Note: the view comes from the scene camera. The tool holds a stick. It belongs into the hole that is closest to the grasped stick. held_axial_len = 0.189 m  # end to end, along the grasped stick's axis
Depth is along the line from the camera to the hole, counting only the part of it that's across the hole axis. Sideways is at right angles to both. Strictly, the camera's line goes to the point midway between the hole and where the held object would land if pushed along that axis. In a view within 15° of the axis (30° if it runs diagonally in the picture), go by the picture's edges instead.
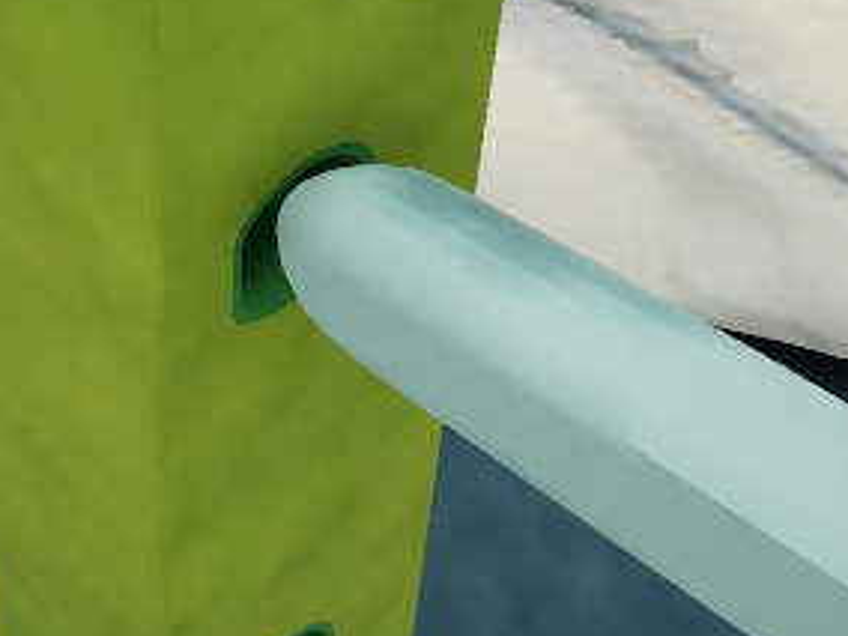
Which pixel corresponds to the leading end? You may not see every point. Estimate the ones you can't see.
(312, 217)

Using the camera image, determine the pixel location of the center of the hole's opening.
(297, 234)

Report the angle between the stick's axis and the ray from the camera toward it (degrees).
44°

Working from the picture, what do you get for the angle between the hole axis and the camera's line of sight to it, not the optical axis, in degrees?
66°

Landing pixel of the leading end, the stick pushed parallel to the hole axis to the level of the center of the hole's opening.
(280, 191)

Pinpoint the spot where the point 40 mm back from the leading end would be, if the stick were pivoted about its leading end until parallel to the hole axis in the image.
(745, 569)

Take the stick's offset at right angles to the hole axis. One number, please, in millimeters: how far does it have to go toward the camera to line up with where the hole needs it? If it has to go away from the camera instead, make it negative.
-7.3 mm

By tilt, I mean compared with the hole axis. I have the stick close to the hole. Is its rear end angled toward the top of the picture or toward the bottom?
Top

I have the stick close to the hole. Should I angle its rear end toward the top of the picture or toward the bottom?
Bottom

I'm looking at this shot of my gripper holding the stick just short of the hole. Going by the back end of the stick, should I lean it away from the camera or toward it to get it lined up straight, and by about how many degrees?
Away from the camera, 22°
